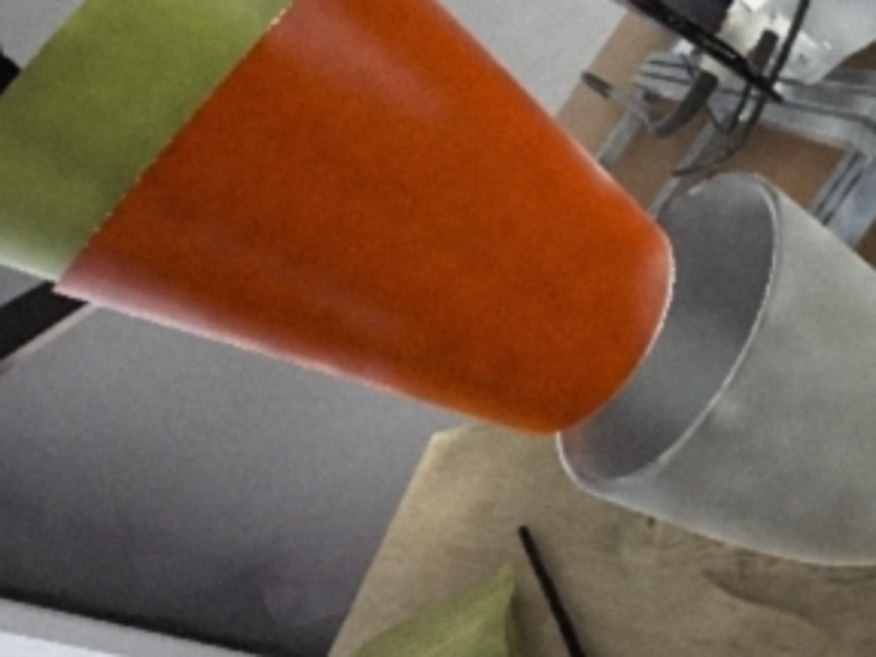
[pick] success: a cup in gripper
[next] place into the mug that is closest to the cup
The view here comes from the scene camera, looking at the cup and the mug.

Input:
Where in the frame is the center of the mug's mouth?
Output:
(656, 315)
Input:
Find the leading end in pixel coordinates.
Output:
(589, 321)
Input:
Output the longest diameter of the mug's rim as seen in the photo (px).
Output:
336 px
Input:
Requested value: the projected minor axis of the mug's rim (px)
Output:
149 px
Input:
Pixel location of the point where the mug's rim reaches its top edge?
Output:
(733, 178)
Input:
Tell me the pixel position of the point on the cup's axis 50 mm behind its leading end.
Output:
(412, 212)
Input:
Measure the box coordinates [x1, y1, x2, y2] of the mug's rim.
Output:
[562, 179, 772, 479]
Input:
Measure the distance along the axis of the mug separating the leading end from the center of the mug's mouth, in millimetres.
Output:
16.6 mm
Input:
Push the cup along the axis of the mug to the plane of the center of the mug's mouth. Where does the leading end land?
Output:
(641, 350)
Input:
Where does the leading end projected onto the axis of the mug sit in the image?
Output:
(606, 286)
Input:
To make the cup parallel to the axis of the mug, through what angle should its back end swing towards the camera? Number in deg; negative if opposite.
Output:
-10
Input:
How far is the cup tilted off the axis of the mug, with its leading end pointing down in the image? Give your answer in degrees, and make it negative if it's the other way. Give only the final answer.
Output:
+3
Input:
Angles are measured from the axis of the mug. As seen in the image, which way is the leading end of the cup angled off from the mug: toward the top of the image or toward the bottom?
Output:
bottom
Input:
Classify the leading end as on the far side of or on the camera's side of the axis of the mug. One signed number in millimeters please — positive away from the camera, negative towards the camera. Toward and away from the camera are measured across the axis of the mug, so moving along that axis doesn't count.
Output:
-2.2
